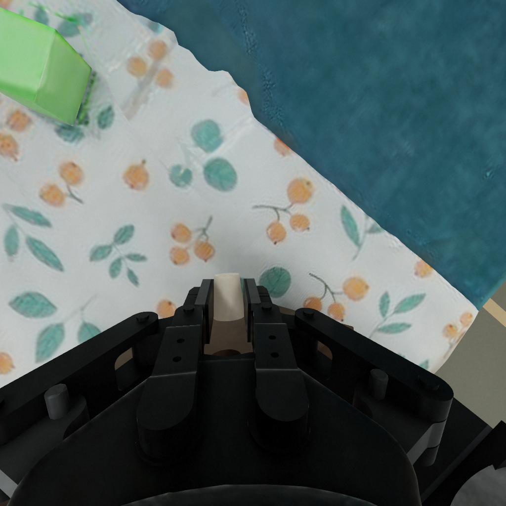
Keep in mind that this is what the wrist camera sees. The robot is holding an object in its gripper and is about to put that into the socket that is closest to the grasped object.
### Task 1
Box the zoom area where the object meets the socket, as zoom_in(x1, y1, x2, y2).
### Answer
zoom_in(150, 270, 290, 410)
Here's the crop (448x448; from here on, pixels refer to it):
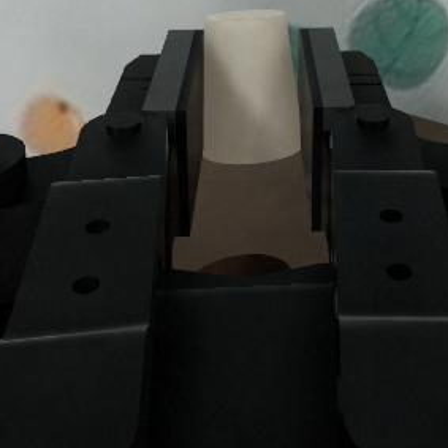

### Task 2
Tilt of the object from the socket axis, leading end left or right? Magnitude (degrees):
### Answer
Left, 4°

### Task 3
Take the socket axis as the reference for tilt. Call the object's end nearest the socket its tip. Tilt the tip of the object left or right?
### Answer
Right

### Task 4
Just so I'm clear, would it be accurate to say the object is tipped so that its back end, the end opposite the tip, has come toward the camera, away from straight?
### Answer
No

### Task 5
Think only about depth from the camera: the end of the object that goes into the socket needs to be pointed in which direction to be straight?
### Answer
Away from the camera

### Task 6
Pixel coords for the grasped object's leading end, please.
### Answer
(252, 149)

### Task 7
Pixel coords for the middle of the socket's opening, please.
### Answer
(237, 282)

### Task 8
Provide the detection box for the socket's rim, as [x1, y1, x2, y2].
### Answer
[182, 254, 292, 315]

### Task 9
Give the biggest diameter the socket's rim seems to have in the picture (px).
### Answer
112 px

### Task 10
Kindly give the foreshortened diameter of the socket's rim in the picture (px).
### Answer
57 px

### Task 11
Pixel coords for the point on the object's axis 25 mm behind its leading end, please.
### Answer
(245, 23)

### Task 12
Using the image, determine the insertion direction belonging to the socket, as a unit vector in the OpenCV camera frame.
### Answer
[0.11, 0.99, 0.12]

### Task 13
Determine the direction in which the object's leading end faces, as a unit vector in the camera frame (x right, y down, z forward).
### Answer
[0.06, 1.00, 0.03]

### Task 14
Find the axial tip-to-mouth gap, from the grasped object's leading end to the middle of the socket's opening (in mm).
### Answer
27 mm

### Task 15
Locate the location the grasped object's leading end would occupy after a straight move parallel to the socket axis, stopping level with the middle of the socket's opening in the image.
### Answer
(268, 277)
